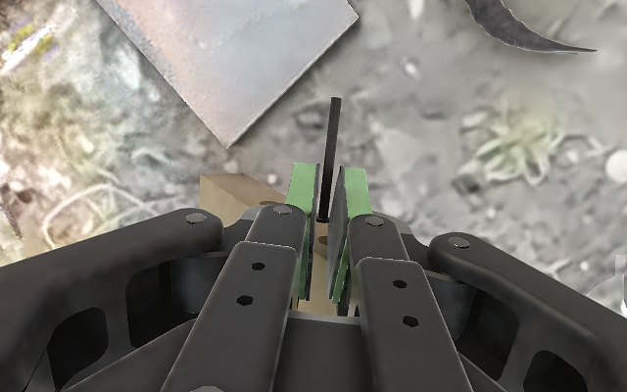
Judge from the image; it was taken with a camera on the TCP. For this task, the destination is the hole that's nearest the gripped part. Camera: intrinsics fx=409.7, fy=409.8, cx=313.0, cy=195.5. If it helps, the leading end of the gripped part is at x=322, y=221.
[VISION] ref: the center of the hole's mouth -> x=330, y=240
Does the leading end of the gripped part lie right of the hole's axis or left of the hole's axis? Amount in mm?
left, 3.7 mm
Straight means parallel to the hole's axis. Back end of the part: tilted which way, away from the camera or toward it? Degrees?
Away from the camera, 2.3°
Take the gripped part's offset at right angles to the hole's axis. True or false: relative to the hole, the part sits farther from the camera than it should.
False
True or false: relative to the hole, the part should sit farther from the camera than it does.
True
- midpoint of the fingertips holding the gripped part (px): x=325, y=197
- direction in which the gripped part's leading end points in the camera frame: [-0.10, 0.97, 0.21]
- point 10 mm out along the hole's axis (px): x=333, y=216
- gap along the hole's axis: 12.3 mm
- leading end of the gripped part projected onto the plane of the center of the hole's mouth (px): x=318, y=254
